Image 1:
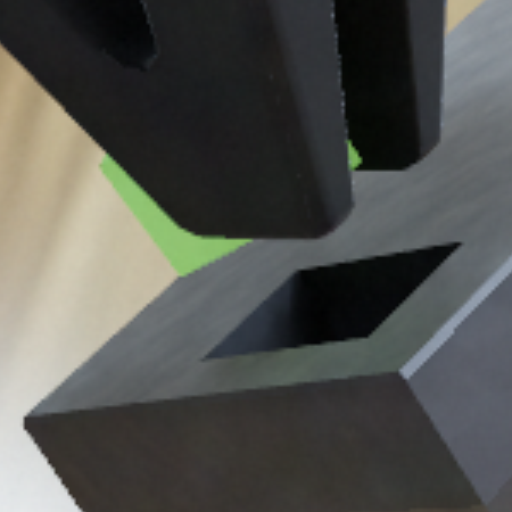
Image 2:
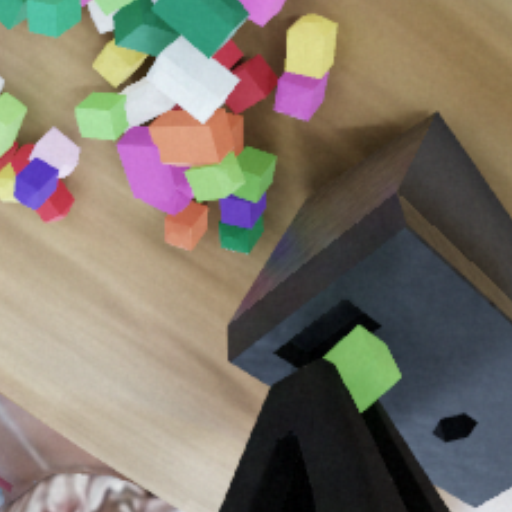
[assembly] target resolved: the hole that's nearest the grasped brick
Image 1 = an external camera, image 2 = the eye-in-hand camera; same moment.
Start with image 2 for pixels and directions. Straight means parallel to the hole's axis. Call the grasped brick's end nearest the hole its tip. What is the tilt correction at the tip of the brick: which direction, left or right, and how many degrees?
Right, 9°
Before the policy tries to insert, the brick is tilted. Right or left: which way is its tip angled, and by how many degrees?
Left, 9 degrees
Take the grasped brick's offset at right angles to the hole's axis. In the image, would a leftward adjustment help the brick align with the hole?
Yes
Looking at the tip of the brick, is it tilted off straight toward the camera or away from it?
Away
